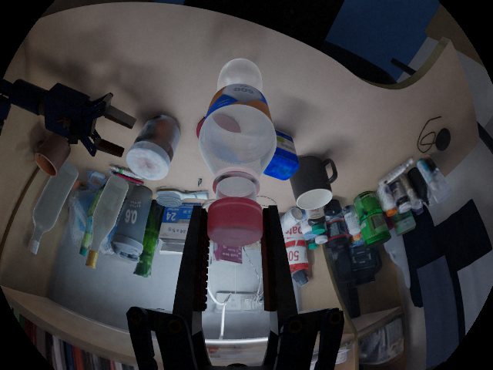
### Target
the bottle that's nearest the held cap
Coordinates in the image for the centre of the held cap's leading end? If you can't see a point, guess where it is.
(235, 211)
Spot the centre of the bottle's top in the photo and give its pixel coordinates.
(235, 208)
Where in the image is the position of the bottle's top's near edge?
(236, 196)
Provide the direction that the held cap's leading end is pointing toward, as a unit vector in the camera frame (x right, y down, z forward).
[-0.02, -0.79, 0.62]
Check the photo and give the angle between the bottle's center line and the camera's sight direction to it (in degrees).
59°
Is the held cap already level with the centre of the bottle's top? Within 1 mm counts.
no
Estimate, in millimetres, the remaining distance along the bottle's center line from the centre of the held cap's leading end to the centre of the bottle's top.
5 mm
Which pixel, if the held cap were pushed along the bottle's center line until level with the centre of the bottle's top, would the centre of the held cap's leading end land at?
(235, 204)
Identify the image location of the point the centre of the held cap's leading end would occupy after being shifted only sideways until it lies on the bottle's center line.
(235, 215)
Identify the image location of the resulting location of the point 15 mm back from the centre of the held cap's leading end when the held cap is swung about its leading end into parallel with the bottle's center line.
(234, 235)
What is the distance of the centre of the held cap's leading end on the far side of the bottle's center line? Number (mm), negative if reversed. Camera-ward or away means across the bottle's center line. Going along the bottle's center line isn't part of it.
-5
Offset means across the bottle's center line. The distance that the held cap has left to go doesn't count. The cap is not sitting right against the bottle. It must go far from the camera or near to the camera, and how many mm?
Far from the camera, by 5 mm.
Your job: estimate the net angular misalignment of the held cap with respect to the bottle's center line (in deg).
1°
